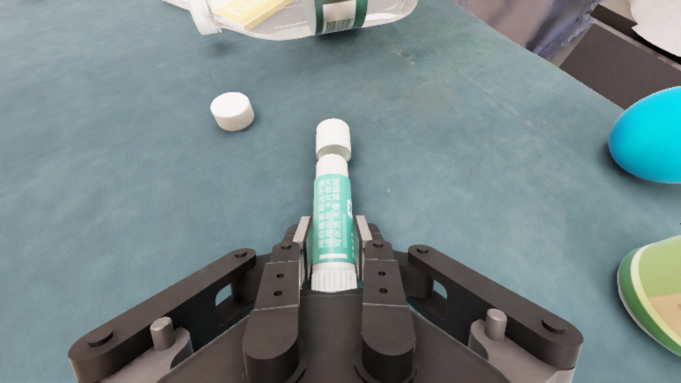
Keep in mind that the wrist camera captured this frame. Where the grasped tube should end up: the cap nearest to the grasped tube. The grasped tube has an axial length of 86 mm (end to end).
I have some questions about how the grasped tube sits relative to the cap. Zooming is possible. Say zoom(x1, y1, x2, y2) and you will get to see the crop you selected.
zoom(260, 130, 420, 290)
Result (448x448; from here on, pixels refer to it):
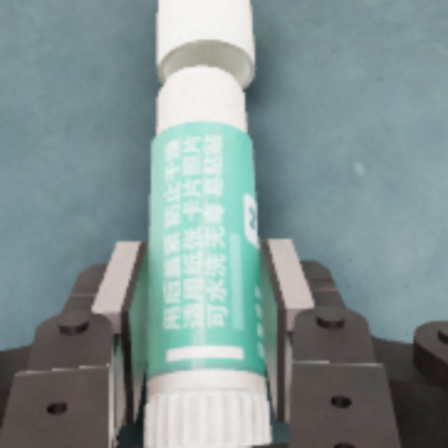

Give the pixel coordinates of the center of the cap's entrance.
[206, 72]

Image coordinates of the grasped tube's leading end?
[201, 88]

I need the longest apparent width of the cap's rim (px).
84 px

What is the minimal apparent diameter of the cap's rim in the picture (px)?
53 px

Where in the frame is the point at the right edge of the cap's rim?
[249, 71]

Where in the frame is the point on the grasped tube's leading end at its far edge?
[201, 109]

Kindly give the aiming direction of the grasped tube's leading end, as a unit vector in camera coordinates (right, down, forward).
[-0.03, -0.88, 0.47]

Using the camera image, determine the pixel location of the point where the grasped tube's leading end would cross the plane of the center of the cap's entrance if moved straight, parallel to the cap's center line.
[200, 67]

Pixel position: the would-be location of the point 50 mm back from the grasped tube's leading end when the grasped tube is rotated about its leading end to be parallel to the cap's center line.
[206, 277]

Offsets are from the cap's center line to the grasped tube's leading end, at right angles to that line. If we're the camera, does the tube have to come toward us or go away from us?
away from us

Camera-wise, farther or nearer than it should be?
Nearer

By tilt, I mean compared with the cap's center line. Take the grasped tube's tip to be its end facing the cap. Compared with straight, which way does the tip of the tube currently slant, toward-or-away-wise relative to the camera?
Toward the camera

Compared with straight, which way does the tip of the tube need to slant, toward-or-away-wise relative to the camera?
Away from the camera
